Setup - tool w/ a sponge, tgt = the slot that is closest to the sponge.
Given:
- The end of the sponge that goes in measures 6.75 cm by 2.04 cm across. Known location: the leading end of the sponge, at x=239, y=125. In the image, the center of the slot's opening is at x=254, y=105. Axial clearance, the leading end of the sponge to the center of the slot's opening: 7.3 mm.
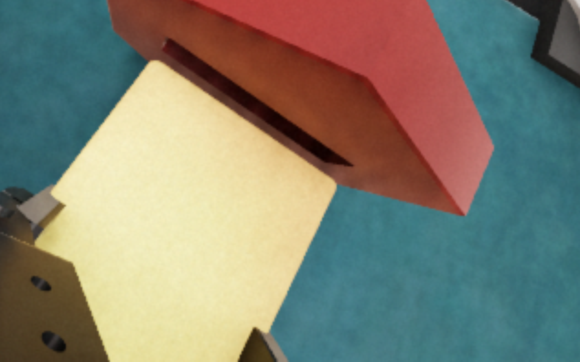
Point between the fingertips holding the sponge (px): x=136, y=290
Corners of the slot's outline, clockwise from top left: x=165, y=35, x=357, y=167, x=324, y=162, x=161, y=50
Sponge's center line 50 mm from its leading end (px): x=148, y=281
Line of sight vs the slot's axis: 78°
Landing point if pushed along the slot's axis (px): x=251, y=106
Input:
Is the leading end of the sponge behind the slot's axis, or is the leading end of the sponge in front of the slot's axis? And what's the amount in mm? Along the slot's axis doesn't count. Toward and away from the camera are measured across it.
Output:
Unclear from this view: probably between 1 mm in front and 11 mm behind. A closer look or another angle would help.
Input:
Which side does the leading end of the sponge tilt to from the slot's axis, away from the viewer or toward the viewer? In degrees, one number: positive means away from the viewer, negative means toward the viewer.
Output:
7
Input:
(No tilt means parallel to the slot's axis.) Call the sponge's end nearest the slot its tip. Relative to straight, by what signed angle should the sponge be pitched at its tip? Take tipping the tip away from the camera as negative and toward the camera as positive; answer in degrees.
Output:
+7°
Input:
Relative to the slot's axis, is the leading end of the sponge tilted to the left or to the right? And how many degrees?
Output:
Left, 2°
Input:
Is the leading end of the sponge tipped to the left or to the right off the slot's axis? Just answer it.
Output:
Left
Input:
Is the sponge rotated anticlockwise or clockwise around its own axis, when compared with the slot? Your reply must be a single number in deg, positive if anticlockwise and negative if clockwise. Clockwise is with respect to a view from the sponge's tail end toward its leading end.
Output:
0
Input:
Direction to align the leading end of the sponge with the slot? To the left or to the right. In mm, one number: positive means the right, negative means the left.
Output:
1
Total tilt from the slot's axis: 7°
